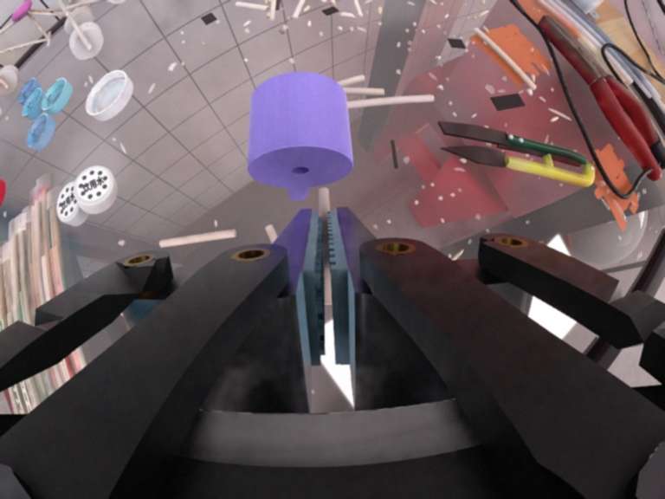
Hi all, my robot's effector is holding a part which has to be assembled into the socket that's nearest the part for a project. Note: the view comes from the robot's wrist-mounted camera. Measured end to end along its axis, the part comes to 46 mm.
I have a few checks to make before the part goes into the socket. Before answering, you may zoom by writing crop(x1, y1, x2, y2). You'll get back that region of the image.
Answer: crop(250, 160, 370, 280)
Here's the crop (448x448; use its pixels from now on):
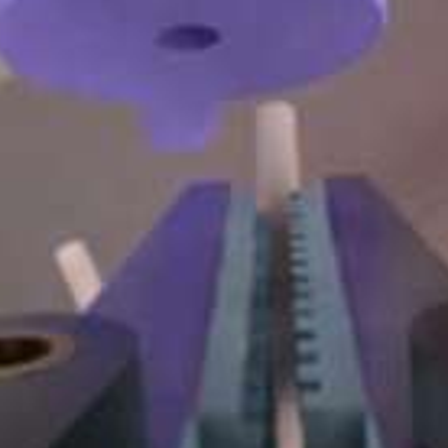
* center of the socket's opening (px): (188, 38)
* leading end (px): (275, 106)
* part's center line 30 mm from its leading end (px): (287, 383)
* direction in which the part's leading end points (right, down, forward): [-0.05, -0.99, 0.16]
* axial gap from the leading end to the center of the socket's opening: 7.3 mm
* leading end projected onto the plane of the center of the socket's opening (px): (271, 44)
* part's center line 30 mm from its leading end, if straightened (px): (292, 384)

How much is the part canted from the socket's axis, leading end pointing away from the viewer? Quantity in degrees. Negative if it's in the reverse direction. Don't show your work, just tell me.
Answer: 1

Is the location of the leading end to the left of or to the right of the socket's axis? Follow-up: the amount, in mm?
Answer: right, 8.9 mm

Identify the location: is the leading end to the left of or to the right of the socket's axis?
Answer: right

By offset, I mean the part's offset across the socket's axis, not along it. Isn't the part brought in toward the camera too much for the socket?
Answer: No

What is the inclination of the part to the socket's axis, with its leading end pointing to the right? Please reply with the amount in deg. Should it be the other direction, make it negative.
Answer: 1
